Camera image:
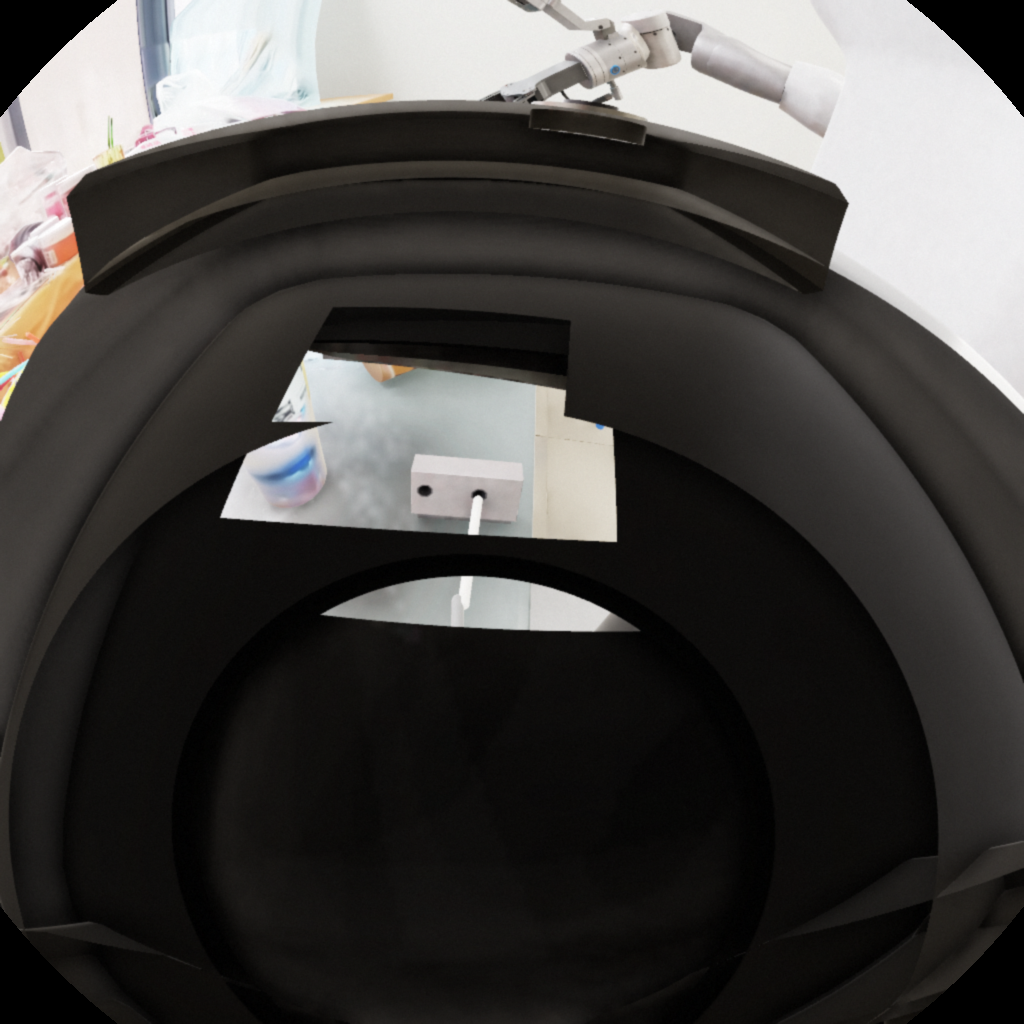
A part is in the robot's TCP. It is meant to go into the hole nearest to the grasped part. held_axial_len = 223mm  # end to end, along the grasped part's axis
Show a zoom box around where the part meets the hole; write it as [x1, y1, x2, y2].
[420, 450, 520, 550]
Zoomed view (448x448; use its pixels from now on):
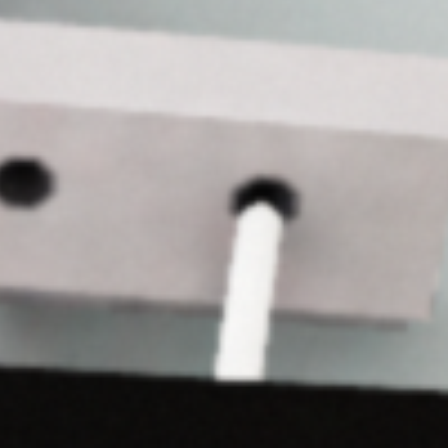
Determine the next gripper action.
It's lined up and straight, so slide it straight in.
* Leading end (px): (260, 212)
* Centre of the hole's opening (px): (265, 202)
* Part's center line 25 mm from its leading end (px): (255, 325)
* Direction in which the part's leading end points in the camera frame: [-0.03, -0.64, 0.77]
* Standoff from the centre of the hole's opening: 2 mm
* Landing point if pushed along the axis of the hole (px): (260, 203)
